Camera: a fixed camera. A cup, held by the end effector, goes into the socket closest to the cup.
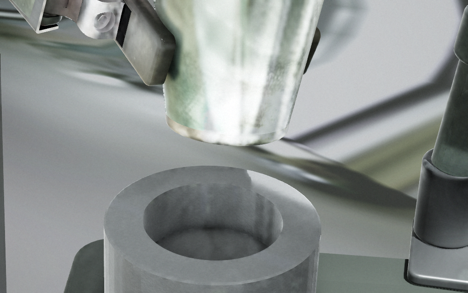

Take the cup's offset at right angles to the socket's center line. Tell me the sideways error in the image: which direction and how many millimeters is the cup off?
Right, 4 mm
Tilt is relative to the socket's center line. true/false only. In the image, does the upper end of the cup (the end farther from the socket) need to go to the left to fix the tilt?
true
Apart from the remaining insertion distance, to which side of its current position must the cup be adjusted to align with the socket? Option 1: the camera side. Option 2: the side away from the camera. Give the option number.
1
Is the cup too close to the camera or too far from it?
Too far
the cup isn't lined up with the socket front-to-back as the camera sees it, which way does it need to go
forward, toward the camera
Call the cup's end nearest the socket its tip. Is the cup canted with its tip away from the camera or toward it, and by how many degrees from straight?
Tip toward the camera, 11.0°
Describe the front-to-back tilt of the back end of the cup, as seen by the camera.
Leaning away from the camera
